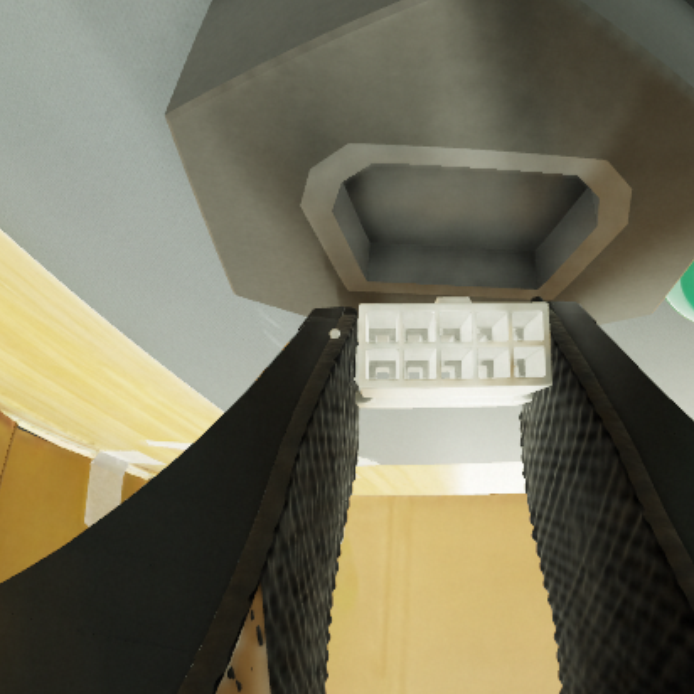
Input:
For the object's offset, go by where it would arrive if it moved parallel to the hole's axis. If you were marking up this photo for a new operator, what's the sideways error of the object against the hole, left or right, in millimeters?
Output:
Left, 2.7 mm
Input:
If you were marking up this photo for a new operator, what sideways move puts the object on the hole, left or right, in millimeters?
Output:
Right, 2.7 mm
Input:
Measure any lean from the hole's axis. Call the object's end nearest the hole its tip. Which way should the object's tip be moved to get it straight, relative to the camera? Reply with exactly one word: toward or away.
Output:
away
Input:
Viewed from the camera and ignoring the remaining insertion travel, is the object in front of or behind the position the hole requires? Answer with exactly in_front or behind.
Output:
behind
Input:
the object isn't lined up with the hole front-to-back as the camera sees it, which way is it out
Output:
back, away from the camera
